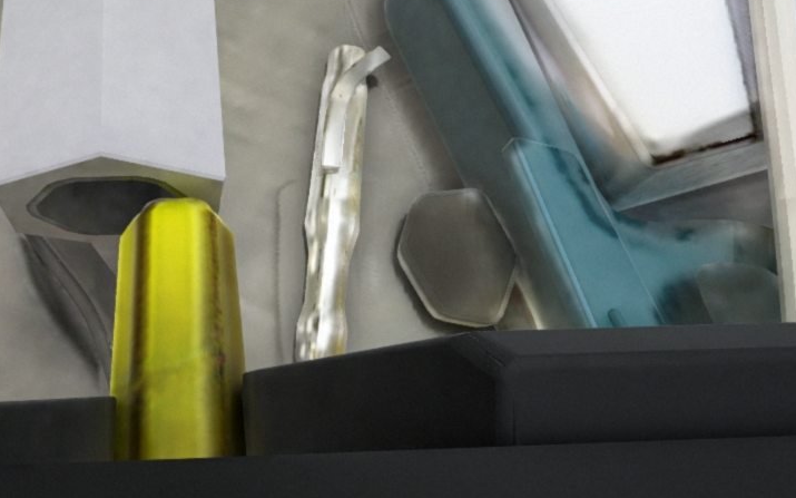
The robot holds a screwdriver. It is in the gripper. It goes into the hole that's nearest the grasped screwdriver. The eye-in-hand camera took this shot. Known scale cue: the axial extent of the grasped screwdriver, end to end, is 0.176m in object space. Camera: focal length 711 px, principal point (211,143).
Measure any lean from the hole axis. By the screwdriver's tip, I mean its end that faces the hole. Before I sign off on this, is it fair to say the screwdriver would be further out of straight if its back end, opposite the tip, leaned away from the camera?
No
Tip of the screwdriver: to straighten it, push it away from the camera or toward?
Toward
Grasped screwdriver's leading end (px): (175,212)
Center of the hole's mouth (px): (112,208)
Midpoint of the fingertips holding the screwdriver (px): (179,434)
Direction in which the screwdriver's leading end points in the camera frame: [-0.06, -0.77, 0.64]
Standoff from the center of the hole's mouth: 1.1 mm
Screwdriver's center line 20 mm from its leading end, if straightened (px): (179,328)
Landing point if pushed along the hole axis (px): (175,206)
